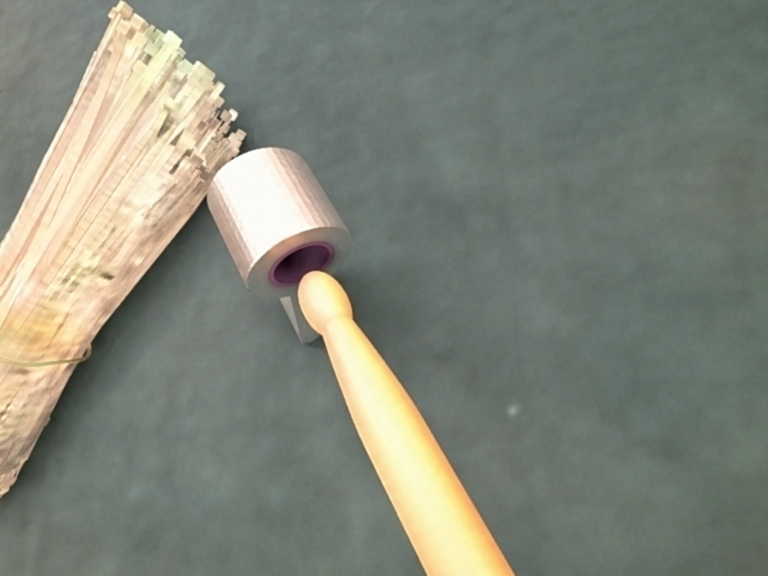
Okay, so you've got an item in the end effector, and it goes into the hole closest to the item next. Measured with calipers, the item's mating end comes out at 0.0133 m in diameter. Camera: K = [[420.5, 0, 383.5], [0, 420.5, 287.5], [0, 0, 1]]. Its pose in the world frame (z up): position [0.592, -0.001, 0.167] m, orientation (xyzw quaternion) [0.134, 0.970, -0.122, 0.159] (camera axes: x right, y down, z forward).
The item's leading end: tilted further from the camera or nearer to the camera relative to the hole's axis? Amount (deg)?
9 degrees further
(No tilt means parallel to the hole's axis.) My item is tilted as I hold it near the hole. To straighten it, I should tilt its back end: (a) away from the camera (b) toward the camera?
a
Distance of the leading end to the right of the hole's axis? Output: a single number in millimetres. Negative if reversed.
0
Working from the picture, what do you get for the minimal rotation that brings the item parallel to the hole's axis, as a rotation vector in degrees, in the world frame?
[-9, -3, -3]
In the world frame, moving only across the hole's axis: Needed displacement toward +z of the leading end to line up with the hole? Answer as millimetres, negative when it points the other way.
0
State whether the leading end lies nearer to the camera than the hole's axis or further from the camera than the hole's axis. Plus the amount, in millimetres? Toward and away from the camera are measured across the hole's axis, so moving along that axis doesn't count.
0 mm
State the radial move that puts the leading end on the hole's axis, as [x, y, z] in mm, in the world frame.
[0.3, 0.1, 0.4]
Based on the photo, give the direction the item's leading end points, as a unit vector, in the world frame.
[0.35, -0.92, -0.16]
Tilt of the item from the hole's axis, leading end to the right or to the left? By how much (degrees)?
0 degrees
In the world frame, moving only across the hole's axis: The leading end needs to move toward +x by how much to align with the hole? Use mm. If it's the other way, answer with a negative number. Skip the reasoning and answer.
0
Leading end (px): (309, 275)
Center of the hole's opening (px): (302, 265)
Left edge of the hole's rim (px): (274, 279)
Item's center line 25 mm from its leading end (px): (345, 341)
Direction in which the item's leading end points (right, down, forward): [-0.47, -0.73, 0.50]
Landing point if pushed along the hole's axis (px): (303, 264)
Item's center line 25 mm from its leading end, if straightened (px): (348, 346)
